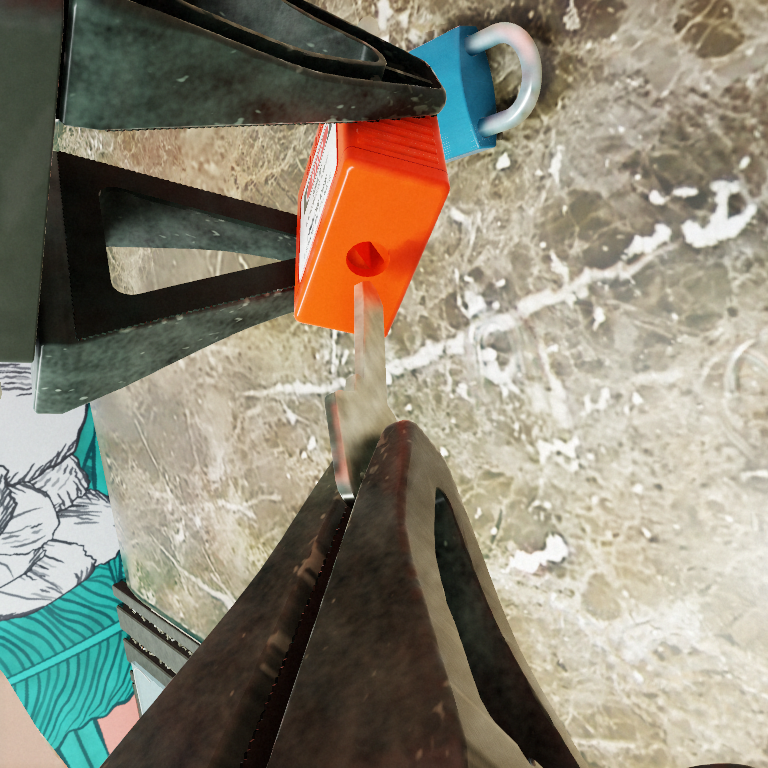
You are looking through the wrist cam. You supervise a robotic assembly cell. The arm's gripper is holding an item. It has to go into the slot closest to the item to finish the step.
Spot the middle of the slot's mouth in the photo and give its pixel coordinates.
(367, 259)

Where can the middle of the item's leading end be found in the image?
(368, 286)

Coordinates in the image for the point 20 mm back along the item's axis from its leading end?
(370, 358)

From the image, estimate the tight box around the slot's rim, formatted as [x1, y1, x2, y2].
[345, 241, 389, 276]

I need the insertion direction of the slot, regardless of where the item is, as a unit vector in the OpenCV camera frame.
[-0.05, -0.70, 0.71]

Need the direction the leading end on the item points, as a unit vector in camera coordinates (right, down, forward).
[-0.03, -0.70, 0.72]

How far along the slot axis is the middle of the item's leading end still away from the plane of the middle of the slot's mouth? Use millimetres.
5 mm

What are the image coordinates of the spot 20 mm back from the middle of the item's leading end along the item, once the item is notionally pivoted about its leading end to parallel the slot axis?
(372, 359)

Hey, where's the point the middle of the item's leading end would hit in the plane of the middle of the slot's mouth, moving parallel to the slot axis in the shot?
(367, 271)

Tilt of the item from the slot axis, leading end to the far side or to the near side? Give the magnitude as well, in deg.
far side, 0.4 deg

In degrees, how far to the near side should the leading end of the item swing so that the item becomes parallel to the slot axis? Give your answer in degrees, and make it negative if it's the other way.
0.4

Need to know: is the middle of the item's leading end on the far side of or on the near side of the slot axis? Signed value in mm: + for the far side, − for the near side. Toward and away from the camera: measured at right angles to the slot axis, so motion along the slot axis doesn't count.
3
